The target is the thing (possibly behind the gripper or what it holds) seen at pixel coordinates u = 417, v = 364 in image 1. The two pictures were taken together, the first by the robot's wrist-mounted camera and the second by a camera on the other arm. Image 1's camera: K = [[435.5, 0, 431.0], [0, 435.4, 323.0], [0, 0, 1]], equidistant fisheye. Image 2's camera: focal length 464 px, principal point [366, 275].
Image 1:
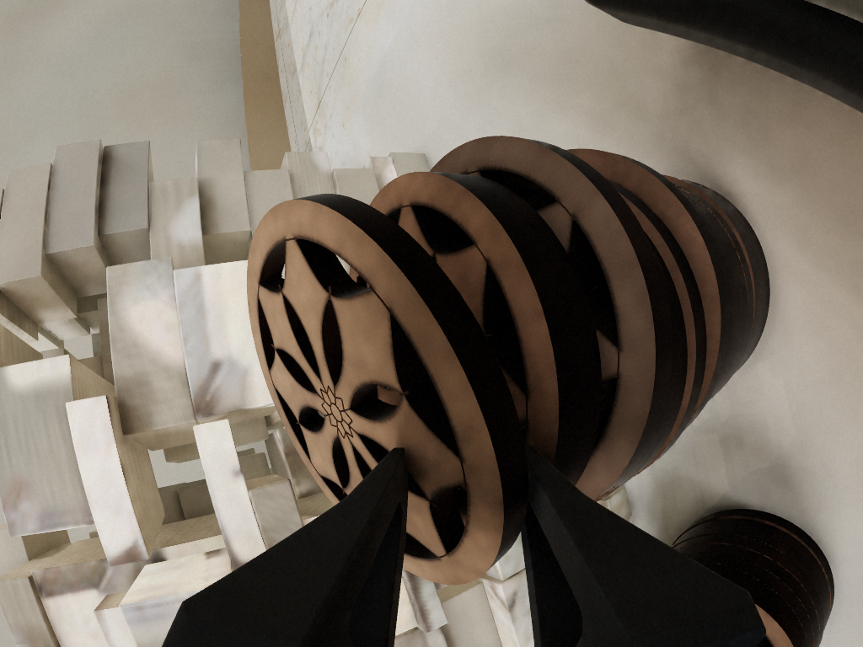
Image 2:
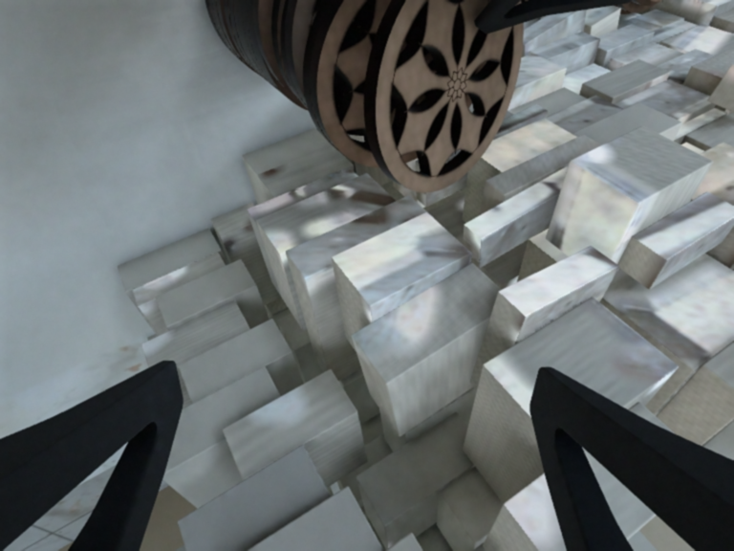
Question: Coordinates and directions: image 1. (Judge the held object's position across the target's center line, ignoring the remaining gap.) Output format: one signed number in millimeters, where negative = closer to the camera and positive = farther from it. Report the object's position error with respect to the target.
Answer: -1.4
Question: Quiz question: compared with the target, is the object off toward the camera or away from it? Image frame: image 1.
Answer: Toward it
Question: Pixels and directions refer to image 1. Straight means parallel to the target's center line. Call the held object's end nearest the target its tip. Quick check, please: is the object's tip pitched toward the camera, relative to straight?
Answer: No
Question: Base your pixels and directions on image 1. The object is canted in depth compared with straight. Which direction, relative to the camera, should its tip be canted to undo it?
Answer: Toward the camera
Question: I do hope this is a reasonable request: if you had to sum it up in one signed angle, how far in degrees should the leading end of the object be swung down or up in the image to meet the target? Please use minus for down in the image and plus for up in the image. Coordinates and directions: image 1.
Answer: -11.9°
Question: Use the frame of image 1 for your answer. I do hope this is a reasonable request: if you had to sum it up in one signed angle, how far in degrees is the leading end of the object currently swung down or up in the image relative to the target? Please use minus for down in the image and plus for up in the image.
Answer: +11.9°
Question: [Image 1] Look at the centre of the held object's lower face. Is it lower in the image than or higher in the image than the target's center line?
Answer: Lower
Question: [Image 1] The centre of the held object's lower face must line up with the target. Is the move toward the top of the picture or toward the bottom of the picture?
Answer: Up
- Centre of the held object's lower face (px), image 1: [360, 400]
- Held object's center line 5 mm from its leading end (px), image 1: [348, 406]
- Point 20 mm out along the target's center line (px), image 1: [366, 376]
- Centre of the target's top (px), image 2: [411, 72]
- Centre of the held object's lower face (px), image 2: [444, 81]
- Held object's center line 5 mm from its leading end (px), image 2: [451, 83]
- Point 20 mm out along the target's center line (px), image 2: [429, 83]
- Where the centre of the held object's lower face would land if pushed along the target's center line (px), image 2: [421, 67]
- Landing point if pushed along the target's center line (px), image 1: [424, 384]
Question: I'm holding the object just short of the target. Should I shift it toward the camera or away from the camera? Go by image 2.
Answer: I should shift it toward the camera.
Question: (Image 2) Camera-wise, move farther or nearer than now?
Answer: Nearer
